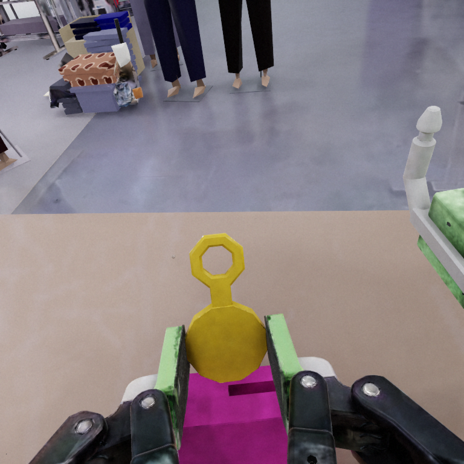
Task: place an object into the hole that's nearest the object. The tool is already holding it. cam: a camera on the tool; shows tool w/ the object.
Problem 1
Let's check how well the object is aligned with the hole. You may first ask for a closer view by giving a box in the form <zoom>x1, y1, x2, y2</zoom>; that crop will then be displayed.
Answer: <zoom>90, 184, 370, 464</zoom>
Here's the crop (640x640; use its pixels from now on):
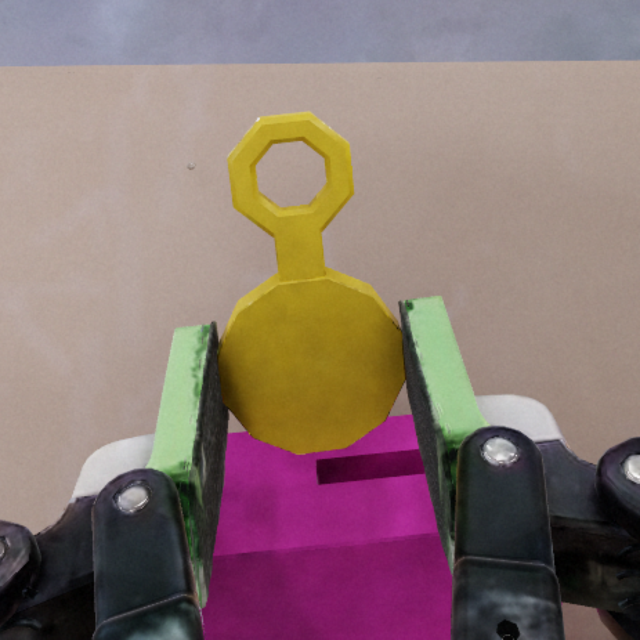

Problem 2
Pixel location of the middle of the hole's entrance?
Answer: (405, 462)

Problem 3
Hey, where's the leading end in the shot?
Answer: (321, 443)

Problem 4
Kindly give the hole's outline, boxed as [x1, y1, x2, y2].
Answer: [315, 441, 497, 485]

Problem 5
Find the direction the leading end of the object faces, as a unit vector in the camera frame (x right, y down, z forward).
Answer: [0.10, 0.98, 0.17]

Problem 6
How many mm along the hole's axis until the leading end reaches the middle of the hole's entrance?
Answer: 8 mm

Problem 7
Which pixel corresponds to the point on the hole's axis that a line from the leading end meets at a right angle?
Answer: (403, 432)

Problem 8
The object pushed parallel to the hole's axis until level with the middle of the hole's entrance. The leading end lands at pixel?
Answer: (324, 474)

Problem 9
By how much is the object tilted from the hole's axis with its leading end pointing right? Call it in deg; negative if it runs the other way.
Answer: 1

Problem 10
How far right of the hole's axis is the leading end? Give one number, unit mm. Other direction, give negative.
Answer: -17

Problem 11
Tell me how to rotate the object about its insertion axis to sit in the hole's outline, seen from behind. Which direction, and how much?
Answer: Clockwise, 2 degrees

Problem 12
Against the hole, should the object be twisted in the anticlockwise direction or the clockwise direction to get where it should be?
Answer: clockwise

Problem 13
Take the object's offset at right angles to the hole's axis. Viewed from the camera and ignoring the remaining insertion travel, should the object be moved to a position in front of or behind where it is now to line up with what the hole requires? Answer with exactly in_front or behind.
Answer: behind

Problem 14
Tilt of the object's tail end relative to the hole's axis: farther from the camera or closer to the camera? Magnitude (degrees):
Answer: 10° farther

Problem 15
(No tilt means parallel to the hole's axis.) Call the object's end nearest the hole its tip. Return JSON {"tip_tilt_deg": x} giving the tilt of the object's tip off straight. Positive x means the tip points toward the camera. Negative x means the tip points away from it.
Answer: {"tip_tilt_deg": 10}
